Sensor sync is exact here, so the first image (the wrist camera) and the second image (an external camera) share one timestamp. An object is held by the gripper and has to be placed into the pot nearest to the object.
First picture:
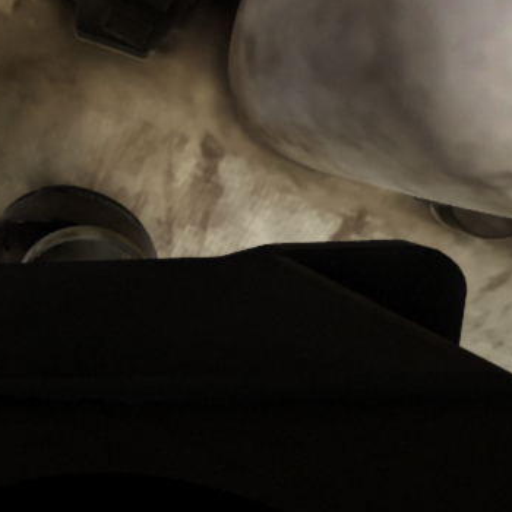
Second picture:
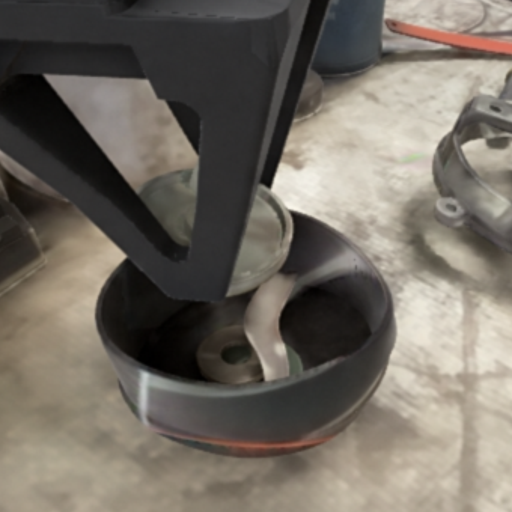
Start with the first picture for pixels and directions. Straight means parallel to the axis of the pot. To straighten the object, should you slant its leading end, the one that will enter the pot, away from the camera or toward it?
away

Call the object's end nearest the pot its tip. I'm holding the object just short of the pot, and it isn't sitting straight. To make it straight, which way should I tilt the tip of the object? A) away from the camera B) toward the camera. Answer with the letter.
A

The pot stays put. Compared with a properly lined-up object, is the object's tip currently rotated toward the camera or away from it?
The tip is rotated 10° toward the camera.

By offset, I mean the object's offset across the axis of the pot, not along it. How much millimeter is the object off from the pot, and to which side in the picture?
10.1 mm to the right

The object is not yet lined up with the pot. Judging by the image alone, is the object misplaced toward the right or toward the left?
Toward the right

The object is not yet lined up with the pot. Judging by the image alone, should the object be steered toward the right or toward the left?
Toward the left

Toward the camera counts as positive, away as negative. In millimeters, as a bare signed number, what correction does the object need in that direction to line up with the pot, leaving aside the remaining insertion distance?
-15.1
